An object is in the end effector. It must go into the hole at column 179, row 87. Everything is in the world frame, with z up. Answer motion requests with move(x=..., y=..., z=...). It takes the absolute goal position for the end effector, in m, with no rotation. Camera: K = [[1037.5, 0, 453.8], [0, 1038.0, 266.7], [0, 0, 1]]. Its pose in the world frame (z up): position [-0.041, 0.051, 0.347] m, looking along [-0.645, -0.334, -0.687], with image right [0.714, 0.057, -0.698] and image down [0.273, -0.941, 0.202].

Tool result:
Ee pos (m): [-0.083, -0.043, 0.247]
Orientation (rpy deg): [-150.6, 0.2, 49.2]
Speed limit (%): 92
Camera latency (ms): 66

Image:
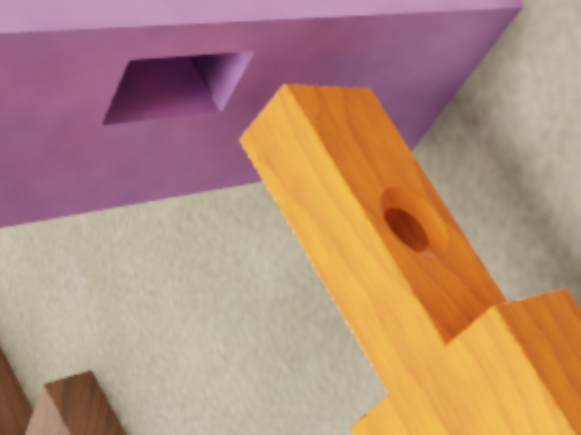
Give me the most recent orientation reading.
[-150.6, 0.2, 49.2]

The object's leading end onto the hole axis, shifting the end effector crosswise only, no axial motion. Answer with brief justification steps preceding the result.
Now at [-0.083, -0.043, 0.247]
Move by [-0.001, -0.001, 0.017]
x: -0.083 - 0.001 = -0.084
y: -0.043 - 0.001 = -0.044
z: 0.247 + 0.017 = 0.264
Answer: move(x=-0.084, y=-0.044, z=0.264)
